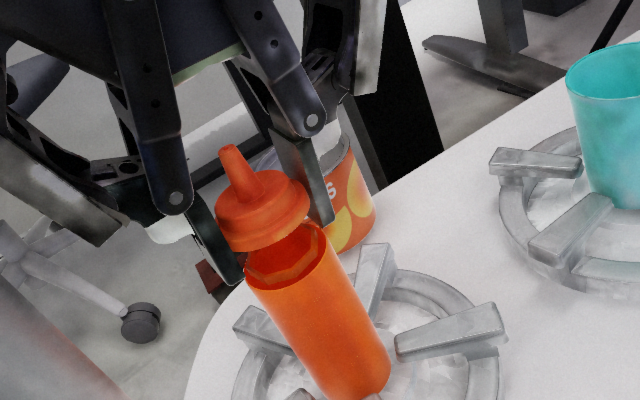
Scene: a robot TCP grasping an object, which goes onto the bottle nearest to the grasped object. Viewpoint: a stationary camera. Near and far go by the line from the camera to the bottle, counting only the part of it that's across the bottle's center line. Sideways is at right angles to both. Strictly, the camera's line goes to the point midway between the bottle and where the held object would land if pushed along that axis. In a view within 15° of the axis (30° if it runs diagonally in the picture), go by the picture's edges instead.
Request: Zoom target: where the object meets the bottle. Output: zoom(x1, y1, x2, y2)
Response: zoom(150, 70, 400, 320)
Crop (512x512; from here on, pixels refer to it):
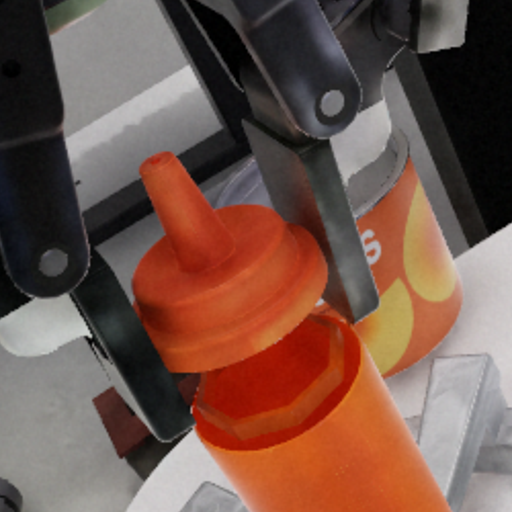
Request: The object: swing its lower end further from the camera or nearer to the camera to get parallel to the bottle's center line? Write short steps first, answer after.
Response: If it were straight, the object would be seen about 57° from end-on
It's seen about 61° from end-on
Its tail end leans 61 - 57 = 4° further from the camera, so its lower end points nearer to the camera
Final answer: further
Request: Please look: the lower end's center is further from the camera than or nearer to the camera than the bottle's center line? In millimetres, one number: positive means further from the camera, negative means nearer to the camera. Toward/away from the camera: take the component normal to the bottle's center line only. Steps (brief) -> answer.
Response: Lower end at (234, 305), bottle at (267, 364)
Gap along the axis ≈ 17.1 mm
Pushed straight on, it lands at (273, 373)
Its miss has a component of 10.9 px nearer to the camera
Scale that way ≈ 3.29 px/mm
Offset = 10.9 / 3.29 = 3.3 mm
Final answer: -3.3
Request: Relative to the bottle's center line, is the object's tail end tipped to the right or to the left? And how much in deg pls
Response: right, 3°
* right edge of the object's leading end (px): (323, 258)
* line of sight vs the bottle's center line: 53°
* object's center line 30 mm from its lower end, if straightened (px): (154, 167)
